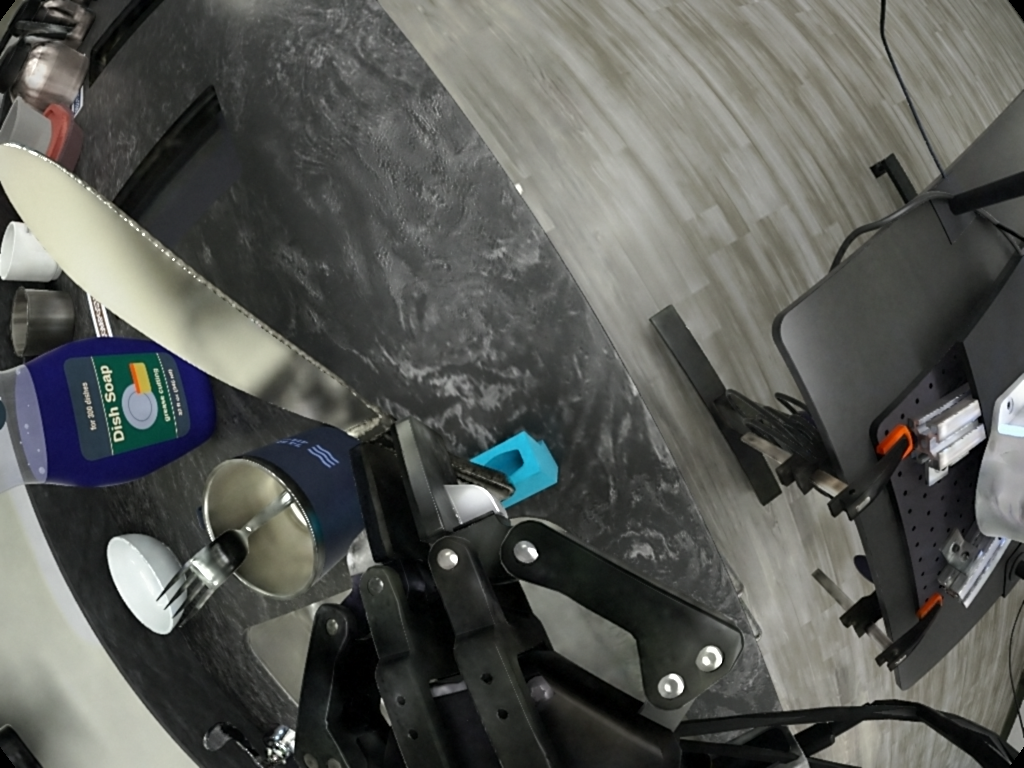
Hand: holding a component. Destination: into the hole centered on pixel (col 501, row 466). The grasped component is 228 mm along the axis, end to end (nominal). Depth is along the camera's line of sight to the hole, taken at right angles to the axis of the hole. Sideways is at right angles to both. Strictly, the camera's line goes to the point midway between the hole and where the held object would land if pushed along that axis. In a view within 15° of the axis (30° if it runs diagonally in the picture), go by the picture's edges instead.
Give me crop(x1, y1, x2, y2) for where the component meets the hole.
crop(380, 410, 570, 600)
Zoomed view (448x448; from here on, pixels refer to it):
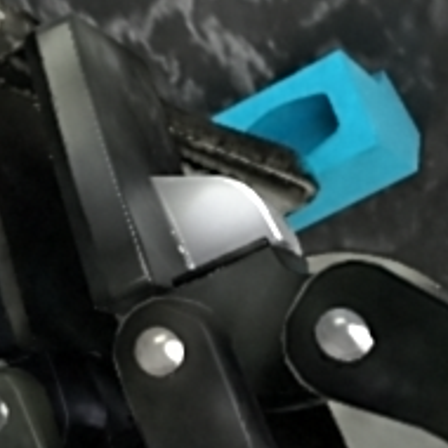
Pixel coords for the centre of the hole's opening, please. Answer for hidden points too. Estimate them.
(286,134)
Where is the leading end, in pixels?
(291,199)
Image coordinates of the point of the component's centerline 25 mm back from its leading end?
(247,177)
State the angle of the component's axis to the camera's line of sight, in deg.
22.7
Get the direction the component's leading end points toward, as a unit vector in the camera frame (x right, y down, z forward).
[0.33, 0.40, 0.86]
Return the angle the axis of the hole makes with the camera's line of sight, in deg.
28.9
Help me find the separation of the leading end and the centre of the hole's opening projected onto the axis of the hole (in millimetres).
12
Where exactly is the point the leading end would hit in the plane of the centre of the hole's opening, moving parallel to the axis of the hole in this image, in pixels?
(313,210)
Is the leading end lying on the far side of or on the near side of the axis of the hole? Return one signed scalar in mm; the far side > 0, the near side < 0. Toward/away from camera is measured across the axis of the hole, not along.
-16
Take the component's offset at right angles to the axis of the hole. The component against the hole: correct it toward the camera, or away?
away
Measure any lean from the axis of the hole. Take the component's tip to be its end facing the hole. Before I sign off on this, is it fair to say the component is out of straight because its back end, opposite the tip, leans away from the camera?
No
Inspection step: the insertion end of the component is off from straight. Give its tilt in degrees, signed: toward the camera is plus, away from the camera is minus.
-4.2°
